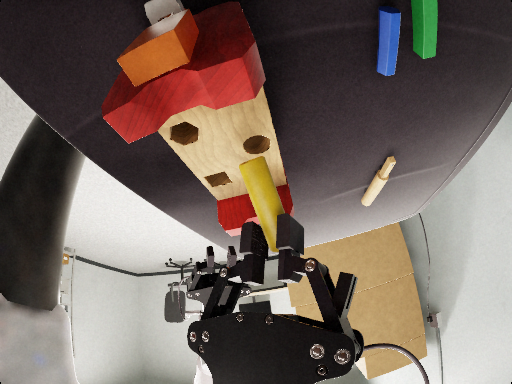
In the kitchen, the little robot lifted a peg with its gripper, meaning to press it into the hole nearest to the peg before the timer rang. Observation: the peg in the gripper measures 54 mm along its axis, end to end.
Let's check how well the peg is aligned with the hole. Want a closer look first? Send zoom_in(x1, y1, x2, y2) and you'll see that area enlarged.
zoom_in(180, 120, 310, 250)
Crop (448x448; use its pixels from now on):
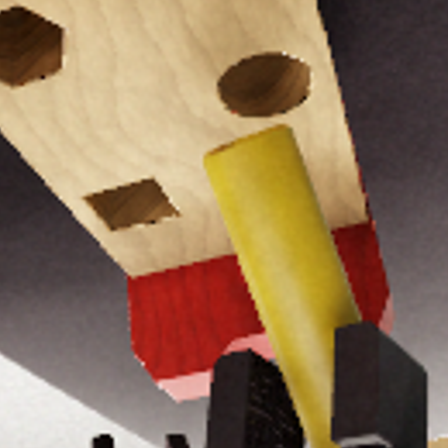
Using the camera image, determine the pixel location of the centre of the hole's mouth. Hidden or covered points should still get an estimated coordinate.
(265,86)
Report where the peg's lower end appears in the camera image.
(244,138)
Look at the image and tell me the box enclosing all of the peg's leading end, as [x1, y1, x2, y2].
[199, 121, 289, 155]
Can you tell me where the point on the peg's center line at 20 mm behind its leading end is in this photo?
(287,253)
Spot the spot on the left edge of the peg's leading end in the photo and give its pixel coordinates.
(199,155)
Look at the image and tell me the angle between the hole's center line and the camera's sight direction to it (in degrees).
49 degrees
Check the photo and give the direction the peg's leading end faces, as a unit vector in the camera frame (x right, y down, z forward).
[-0.35, -0.93, -0.10]
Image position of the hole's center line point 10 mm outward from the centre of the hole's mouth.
(273,132)
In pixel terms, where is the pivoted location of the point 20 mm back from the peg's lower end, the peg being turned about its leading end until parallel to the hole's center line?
(261,244)
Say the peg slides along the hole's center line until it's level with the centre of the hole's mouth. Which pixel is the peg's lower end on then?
(236,91)
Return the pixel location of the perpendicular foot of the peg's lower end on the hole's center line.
(274,133)
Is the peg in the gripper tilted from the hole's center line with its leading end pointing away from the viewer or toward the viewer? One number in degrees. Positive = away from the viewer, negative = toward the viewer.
-35
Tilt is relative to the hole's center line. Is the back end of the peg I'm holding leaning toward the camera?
No.
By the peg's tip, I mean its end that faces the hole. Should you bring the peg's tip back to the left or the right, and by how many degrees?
The right, 11°
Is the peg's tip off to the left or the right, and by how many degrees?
The left, 11°
